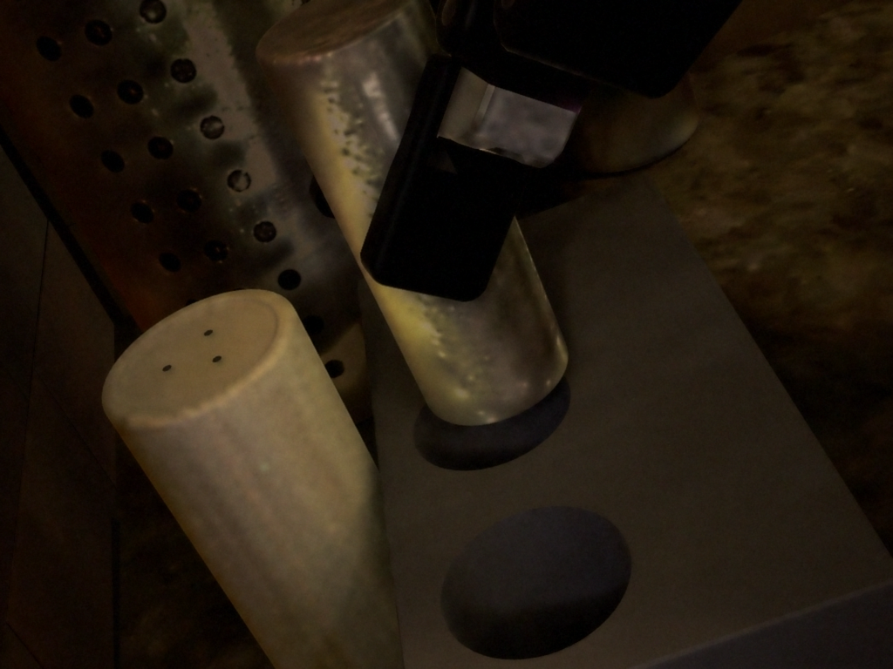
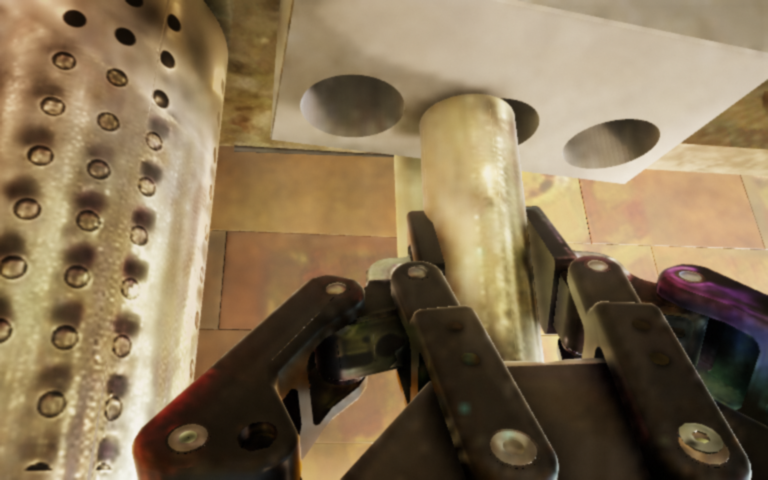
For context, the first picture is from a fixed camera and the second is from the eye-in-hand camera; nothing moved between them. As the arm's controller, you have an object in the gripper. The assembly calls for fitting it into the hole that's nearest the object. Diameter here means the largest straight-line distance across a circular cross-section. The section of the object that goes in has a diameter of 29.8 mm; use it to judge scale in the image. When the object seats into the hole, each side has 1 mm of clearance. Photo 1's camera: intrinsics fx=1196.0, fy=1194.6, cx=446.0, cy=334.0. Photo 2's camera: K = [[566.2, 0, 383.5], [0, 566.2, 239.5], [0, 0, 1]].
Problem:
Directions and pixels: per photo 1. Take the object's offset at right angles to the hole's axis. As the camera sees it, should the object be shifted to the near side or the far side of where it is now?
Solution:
the near side
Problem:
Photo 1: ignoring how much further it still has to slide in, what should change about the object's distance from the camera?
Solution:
make it closer
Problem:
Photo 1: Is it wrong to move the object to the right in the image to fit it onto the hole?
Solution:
Yes
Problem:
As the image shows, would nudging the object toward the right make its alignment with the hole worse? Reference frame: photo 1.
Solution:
Yes
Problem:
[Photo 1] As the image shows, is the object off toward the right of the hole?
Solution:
Yes
